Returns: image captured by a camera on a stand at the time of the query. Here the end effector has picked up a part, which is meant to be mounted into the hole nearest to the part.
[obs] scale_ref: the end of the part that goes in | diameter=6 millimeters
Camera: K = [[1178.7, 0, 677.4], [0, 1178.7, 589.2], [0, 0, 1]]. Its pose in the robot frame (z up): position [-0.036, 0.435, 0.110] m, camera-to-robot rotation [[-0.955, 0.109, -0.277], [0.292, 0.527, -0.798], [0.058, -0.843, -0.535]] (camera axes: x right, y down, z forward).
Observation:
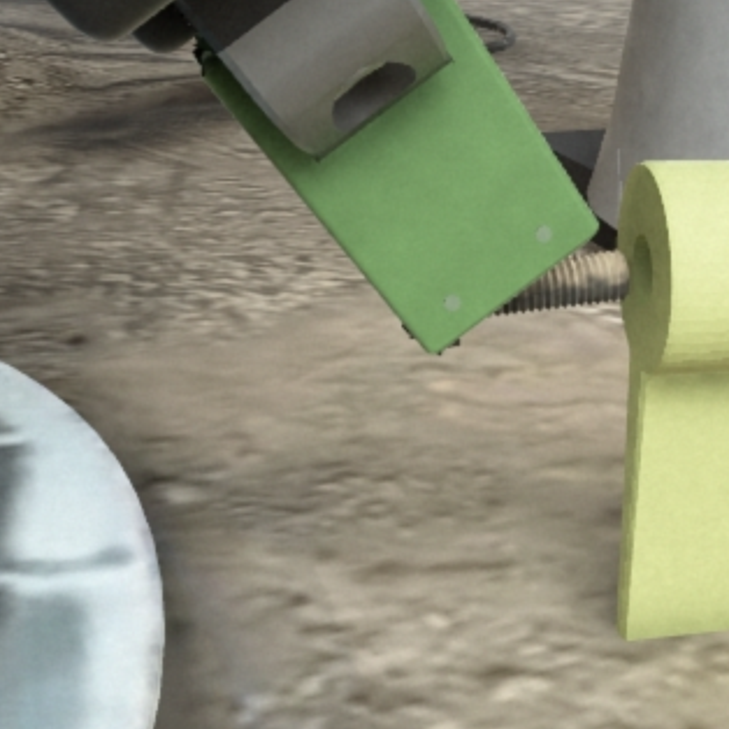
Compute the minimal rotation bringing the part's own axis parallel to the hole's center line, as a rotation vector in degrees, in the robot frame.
[0, -5, -1]

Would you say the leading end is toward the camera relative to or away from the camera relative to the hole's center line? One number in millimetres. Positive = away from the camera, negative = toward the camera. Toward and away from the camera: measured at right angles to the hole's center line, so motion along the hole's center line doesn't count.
0

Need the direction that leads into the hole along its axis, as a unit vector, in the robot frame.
[-1.00, 0.00, 0.00]

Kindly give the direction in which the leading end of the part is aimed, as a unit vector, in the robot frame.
[-1.00, -0.01, 0.08]

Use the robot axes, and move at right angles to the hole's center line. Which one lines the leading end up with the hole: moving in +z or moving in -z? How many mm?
0 mm

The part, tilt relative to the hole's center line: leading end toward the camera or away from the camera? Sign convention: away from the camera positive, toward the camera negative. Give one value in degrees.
-1

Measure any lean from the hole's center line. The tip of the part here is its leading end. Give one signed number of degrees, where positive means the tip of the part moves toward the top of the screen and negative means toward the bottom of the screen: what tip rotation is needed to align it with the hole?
-5

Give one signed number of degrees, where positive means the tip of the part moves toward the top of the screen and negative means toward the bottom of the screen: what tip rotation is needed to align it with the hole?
-5

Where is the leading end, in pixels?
[624, 274]

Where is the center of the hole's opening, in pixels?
[642, 271]

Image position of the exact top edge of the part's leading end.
[620, 248]

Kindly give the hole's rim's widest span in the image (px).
74 px

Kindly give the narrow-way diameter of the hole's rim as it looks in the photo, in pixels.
19 px

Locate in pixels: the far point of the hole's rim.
[632, 271]

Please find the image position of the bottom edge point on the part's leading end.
[627, 300]

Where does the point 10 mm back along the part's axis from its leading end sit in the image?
[541, 284]

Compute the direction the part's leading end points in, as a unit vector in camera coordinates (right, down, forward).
[0.95, -0.18, 0.24]

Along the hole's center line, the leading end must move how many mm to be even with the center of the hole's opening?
2 mm

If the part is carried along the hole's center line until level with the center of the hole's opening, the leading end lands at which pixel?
[642, 274]

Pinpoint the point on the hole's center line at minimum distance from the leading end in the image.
[624, 271]
